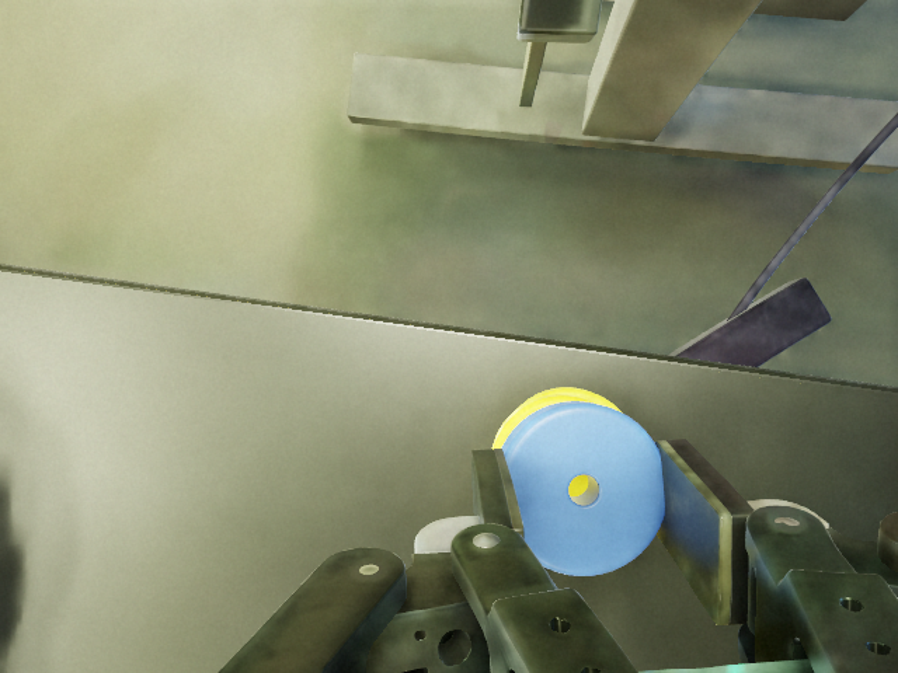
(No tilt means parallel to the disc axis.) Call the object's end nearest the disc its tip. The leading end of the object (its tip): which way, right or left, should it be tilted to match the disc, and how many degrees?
Right, 5°
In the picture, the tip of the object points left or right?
left
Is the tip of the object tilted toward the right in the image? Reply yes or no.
no
